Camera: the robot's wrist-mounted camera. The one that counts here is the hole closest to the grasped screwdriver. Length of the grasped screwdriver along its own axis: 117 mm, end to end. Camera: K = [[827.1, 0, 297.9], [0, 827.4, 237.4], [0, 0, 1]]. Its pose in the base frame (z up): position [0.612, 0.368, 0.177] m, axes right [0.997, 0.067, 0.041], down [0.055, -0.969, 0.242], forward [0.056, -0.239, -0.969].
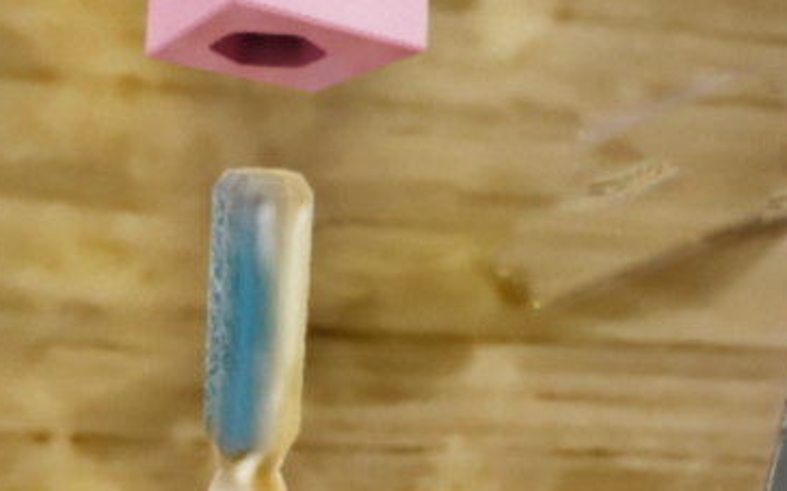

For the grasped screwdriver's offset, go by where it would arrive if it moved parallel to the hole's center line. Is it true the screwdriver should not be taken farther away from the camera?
Yes
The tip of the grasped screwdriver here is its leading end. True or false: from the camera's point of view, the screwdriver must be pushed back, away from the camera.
False
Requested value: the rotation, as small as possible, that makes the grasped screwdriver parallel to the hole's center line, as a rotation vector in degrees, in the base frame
[-15, 0, 0]
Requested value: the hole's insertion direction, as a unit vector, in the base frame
[0.00, 0.95, -0.32]
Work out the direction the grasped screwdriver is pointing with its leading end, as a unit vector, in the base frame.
[-0.01, 1.00, -0.06]
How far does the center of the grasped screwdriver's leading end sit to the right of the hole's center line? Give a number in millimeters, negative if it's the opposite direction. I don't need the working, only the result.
0
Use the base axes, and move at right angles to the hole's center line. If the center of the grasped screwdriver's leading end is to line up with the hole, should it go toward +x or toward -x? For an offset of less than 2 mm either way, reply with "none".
none
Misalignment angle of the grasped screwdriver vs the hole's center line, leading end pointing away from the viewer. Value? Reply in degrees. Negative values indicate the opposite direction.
-15
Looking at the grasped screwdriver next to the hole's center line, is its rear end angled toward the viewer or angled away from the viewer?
away
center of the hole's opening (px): (268, 51)
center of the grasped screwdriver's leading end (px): (264, 168)
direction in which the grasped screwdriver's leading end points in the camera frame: [0.06, -0.98, -0.18]
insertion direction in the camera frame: [0.05, -1.00, 0.08]
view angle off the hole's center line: 73°
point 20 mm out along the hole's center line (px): (260, 200)
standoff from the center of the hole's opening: 15 mm
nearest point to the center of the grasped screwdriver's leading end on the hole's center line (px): (262, 163)
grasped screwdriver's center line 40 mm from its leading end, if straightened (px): (248, 467)
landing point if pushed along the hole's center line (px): (270, 60)
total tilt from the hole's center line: 15°
